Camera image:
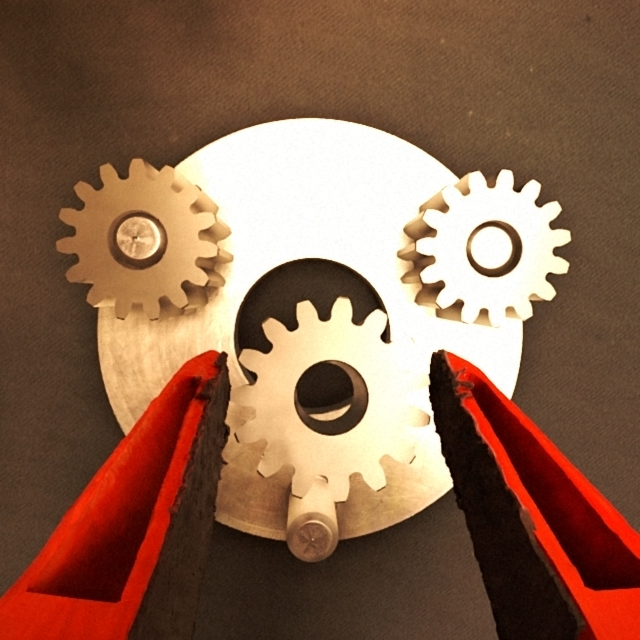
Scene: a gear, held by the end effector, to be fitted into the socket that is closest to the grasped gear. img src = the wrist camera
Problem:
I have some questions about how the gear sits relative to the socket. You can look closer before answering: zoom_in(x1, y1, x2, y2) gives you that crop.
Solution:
zoom_in(170, 210, 520, 560)
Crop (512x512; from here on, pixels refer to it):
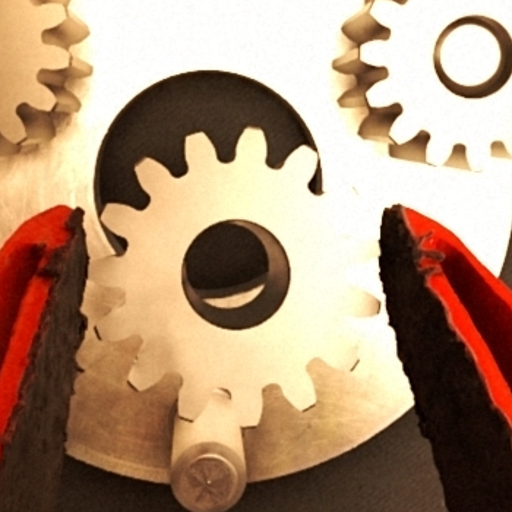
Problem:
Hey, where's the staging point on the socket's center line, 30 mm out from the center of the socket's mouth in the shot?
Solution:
(211, 201)
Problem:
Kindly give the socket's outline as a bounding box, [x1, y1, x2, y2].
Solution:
[94, 69, 322, 297]
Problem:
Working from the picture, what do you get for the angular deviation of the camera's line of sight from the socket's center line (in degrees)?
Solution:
6°
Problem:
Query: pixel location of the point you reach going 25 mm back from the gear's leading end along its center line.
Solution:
(236, 273)
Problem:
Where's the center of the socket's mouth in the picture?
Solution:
(208, 184)
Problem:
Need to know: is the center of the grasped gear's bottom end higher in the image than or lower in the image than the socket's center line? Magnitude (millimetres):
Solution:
Lower, 11.7 mm
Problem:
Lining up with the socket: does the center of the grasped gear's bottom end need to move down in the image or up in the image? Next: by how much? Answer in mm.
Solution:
Up, 11.7 mm
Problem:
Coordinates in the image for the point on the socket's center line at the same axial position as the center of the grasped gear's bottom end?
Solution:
(211, 200)
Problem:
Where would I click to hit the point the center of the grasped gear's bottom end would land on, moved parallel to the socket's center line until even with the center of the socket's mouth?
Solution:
(221, 237)
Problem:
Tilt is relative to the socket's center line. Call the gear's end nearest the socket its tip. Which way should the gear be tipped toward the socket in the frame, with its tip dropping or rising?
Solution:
rising
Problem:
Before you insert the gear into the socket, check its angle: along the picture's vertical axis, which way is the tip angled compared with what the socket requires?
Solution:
Down
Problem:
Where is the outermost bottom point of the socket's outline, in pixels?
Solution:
(209, 298)
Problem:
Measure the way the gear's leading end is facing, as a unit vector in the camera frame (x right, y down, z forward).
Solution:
[-0.04, 0.10, 0.99]
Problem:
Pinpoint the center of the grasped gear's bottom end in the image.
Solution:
(227, 265)
